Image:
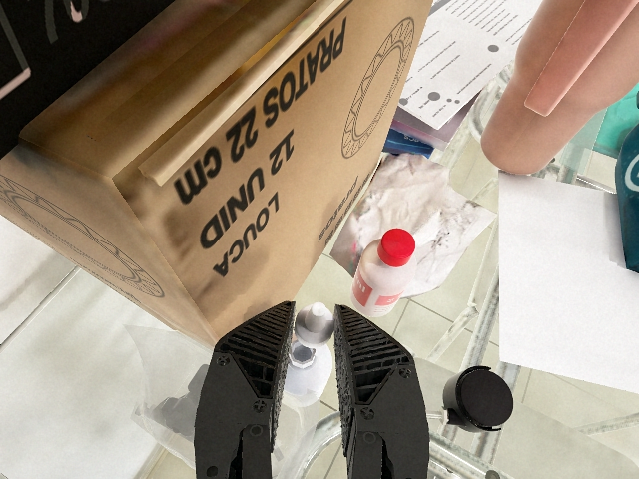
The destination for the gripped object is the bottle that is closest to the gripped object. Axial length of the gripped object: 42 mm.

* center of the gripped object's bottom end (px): (313, 328)
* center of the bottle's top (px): (302, 351)
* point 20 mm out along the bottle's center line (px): (302, 342)
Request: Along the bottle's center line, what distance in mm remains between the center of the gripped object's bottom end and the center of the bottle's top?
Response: Can't tell exactly when looking along the axis: about 21 to 45 mm. A side view would help.
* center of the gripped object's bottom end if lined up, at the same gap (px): (302, 339)
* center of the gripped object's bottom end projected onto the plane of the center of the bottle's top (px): (311, 341)
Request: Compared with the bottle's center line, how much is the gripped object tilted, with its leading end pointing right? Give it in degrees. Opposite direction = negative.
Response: -0.9
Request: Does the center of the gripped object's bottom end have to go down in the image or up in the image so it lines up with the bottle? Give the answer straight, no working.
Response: down
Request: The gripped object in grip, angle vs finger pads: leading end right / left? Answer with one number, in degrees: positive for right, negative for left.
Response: -0.4
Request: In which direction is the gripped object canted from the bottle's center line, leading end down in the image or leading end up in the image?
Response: up
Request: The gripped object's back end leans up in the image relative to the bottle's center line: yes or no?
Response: no
